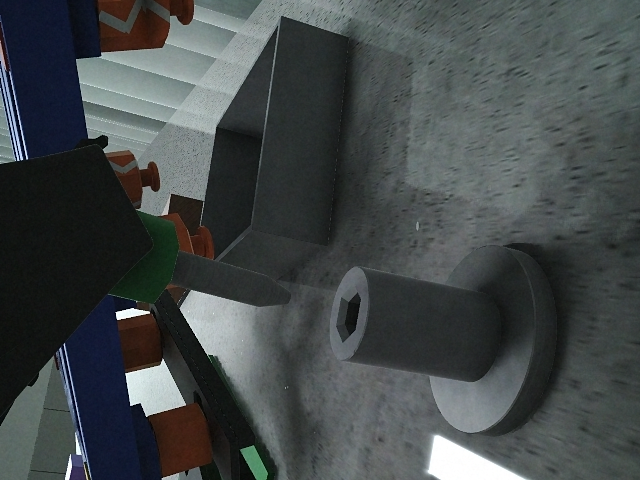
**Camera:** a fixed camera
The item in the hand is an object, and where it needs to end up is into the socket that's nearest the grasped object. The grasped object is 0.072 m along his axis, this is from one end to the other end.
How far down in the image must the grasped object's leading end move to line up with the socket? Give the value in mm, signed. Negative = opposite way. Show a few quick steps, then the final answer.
Leading end at (287, 297), socket at (348, 313)
Gap along the axis ≈ 15.5 mm
Pushed straight in, it lands at (351, 310)
Its miss has a component of 3.6 px up in the image
Scale that way ≈ 4.41 px/mm
Offset = 3.6 / 4.41 = 0.8 mm
Answer: 0.8

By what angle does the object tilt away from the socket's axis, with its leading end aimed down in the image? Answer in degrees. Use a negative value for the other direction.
4

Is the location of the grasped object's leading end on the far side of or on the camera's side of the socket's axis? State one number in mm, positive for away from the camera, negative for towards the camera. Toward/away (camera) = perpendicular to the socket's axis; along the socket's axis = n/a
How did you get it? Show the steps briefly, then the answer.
Leading end at (287, 297), socket at (348, 313)
Gap along the axis ≈ 15.5 mm
Pushed straight in, it lands at (351, 310)
Its miss has a component of 2.9 px towards the camera
Scale that way ≈ 1.67 px/mm
Offset = 2.9 / 1.67 = 1.7 mm
Answer: -1.7

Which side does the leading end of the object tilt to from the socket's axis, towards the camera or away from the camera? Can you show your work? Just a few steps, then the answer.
If it were straight, the object would be seen about 73° from end-on
It's seen about 54° from end-on
Its back end leans 73 - 54 = 19° towards the camera, so its leading end points away from the camera
Answer: Away
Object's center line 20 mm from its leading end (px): (210, 276)
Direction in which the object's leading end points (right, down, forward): [0.76, 0.26, 0.60]
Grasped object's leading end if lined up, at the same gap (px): (284, 301)
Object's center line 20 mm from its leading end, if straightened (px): (198, 280)
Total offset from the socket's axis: 1.9 mm
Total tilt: 19°
